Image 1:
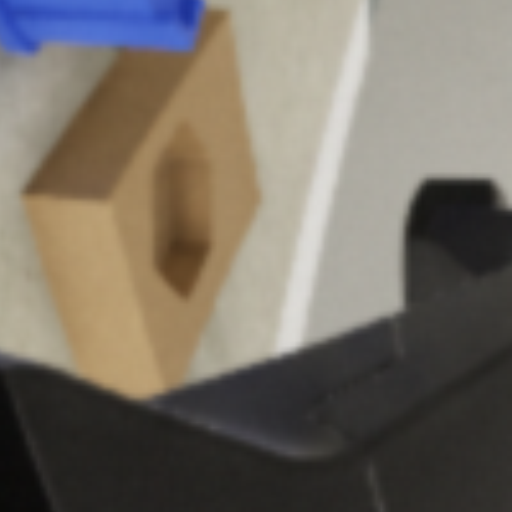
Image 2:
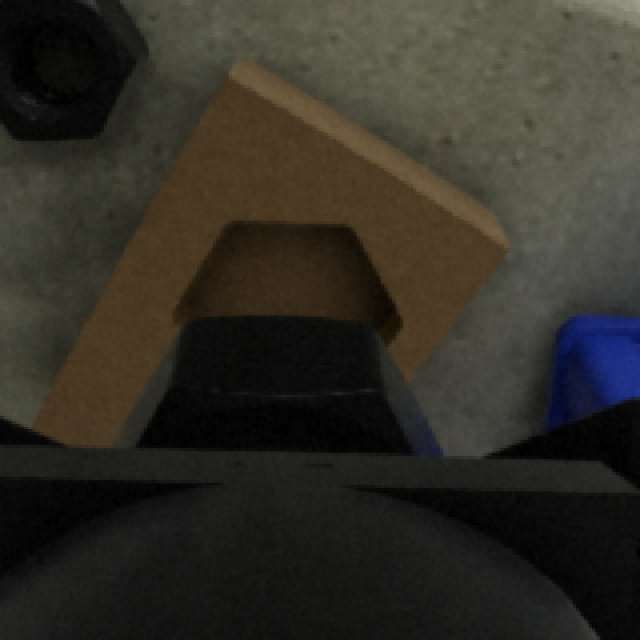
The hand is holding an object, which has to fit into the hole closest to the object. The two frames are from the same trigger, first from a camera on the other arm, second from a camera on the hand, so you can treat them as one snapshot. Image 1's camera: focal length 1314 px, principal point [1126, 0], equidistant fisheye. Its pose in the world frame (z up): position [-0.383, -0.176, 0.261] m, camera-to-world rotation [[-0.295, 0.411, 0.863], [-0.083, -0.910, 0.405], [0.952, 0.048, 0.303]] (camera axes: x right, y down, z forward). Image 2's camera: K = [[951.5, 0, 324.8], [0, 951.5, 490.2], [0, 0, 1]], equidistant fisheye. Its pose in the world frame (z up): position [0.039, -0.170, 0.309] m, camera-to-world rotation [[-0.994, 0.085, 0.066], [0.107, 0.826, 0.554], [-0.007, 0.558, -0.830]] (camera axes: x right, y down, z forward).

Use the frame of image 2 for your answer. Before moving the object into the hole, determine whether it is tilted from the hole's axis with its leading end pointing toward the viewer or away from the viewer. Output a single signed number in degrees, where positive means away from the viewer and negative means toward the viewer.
-1
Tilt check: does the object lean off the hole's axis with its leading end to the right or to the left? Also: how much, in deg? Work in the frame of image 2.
Left, 1 degree
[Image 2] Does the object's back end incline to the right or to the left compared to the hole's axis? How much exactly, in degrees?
Right, 1 degree
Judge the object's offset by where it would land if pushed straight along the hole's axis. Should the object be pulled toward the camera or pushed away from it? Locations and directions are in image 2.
pushed
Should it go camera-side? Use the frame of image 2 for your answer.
No.
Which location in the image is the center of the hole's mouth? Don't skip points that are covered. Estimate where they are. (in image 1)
[183, 210]
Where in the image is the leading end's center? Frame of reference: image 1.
[419, 267]
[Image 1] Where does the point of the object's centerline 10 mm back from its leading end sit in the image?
[447, 268]
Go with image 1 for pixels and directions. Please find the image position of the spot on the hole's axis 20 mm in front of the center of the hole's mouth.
[233, 214]
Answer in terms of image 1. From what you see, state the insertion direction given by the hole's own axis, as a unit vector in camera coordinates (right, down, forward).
[-0.95, -0.05, -0.30]
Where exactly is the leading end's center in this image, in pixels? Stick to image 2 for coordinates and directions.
[277, 445]
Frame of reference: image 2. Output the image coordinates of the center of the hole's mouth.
[287, 319]
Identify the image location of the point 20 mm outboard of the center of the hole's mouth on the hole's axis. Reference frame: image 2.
[283, 350]
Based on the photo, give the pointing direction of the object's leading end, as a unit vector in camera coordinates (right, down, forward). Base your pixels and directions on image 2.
[-0.02, -0.58, 0.82]
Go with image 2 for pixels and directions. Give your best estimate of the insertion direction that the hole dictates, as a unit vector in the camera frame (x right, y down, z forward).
[0.01, -0.56, 0.83]
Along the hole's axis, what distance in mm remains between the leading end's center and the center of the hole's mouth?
92.9 mm
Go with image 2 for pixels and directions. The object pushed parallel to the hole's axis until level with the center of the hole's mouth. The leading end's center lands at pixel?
[295, 268]
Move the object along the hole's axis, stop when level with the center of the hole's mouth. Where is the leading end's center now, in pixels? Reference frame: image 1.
[174, 249]
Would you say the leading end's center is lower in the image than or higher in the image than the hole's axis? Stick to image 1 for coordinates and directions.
Lower
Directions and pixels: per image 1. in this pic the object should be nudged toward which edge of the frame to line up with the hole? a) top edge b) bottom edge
a
